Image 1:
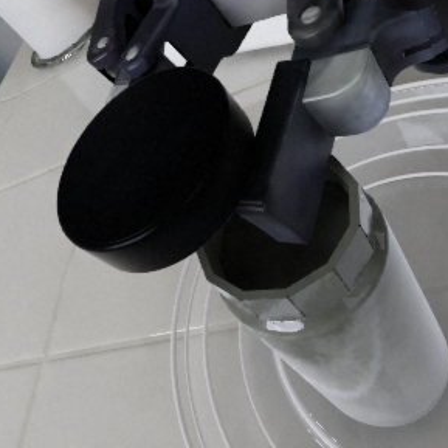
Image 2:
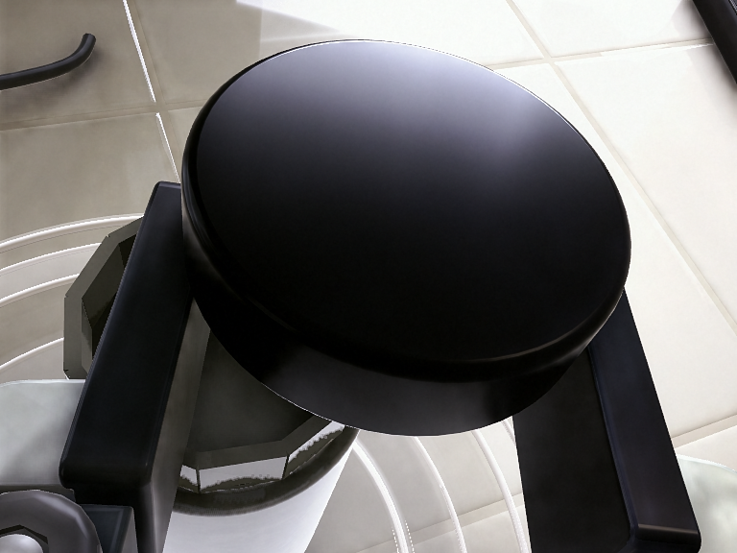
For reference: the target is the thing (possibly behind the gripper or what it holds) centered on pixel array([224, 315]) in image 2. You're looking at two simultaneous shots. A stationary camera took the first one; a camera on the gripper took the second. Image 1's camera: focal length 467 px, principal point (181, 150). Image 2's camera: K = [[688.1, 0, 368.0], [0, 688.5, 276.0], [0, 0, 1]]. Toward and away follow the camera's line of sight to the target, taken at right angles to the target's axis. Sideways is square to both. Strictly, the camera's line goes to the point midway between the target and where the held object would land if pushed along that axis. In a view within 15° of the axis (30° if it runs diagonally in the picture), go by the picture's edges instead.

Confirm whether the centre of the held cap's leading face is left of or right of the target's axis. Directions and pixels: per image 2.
right

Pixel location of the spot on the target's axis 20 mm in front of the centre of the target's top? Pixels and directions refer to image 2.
(225, 221)

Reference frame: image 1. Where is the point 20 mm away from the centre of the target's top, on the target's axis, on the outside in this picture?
(228, 162)

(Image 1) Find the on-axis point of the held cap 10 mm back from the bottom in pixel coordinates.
(138, 152)

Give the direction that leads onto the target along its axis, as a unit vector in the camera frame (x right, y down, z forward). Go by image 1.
[0.53, 0.61, 0.59]

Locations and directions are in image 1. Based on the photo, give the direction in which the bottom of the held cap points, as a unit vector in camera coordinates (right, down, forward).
[0.57, 0.54, 0.62]

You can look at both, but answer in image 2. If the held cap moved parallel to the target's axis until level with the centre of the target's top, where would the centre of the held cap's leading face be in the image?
(366, 321)

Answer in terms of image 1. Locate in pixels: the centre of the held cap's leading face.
(166, 176)

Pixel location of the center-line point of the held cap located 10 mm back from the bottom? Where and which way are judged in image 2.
(413, 185)

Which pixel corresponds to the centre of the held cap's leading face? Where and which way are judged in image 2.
(392, 249)

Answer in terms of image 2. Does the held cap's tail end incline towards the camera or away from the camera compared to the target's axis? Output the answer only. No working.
away

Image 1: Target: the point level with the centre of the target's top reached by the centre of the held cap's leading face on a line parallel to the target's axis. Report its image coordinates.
(203, 216)

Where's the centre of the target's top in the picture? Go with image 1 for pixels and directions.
(270, 216)

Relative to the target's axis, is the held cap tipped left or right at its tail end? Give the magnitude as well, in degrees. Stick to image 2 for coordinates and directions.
right, 0.3°

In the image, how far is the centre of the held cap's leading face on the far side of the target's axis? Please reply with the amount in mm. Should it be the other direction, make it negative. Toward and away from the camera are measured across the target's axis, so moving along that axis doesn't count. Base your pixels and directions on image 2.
3

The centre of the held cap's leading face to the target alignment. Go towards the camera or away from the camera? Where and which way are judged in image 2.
towards
